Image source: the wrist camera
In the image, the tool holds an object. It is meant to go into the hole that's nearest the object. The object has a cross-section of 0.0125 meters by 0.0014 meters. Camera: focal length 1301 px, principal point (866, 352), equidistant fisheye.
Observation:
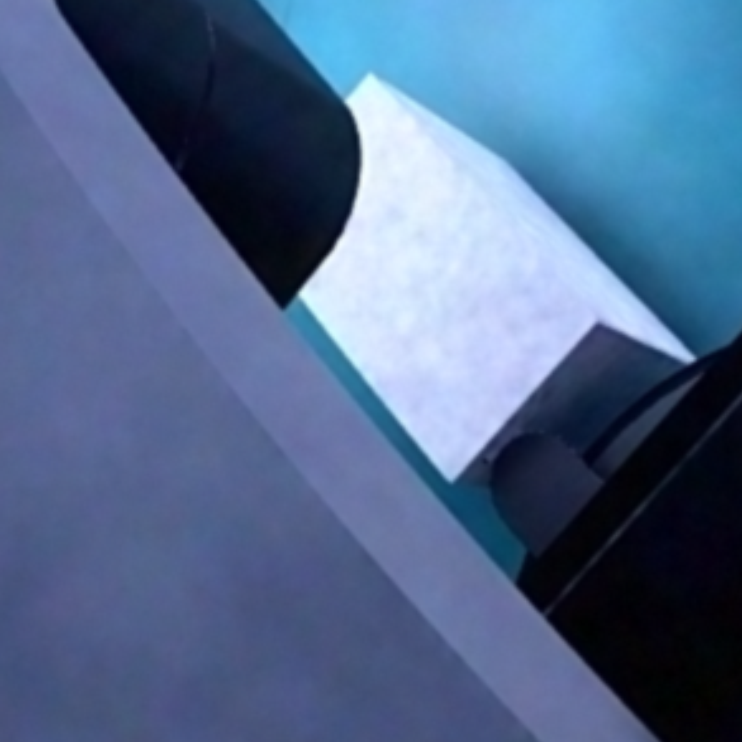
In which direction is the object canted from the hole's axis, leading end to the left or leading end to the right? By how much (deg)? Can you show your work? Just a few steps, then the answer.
Leading end at (506, 447)
10 mm back along its center line: (555, 503)
If it were straight, that would be at (557, 505)
The difference has a component of 0.5 px to the left
At about 8.27 px/mm, that's 0.5 / 8.27 = 0.1 mm
Its rear end leans asin(0.1 / 10) = 1° that way, so its leading end points to the right
So: right, 1°

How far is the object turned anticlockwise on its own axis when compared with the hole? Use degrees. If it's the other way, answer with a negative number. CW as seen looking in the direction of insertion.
-3

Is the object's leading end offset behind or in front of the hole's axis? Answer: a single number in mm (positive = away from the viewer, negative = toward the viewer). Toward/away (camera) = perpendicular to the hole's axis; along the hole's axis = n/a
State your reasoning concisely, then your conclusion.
Leading end at (506, 447), hole at (520, 424)
Gap along the axis ≈ 0.6 mm
Pushed straight in, it lands at (503, 444)
Its miss has a component of 3.6 px away from the viewer
Scale that way ≈ 3.17 px/mm
Offset = 3.6 / 3.17 = 1.1 mm
So: +1.1
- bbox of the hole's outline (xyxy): [481, 383, 560, 463]
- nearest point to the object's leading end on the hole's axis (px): (523, 427)
